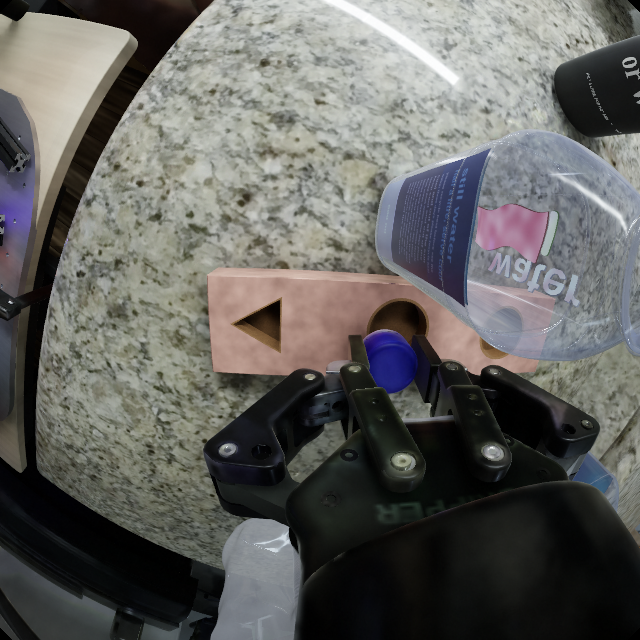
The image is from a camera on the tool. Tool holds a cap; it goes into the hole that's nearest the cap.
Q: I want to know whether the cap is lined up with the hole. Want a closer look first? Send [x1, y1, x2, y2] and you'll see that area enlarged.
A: [290, 270, 460, 440]
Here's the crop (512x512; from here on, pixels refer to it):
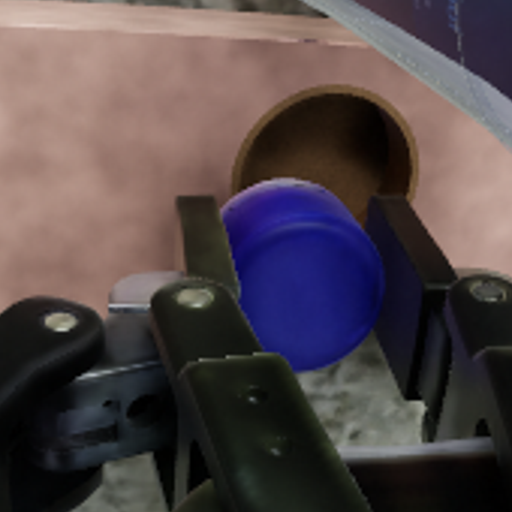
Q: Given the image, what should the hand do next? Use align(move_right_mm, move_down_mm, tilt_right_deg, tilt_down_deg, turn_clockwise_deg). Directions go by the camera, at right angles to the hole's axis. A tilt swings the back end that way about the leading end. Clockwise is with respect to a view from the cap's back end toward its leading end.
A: align(11.2, -11.2, 4, 5, 0)
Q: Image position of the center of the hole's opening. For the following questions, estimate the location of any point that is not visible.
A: [327, 181]
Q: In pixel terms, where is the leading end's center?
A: [281, 256]
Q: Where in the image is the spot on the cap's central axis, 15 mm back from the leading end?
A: [297, 286]
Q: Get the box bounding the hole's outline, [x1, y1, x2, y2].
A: [239, 93, 411, 263]
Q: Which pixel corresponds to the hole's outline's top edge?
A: [335, 93]
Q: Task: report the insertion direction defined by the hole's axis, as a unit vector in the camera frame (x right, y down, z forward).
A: [-0.07, -0.33, 0.94]
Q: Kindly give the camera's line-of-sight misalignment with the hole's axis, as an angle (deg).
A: 28
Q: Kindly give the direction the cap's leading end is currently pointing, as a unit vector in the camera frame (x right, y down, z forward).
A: [0.01, -0.25, 0.97]
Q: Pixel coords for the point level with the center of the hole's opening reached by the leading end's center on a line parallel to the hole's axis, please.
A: [269, 235]
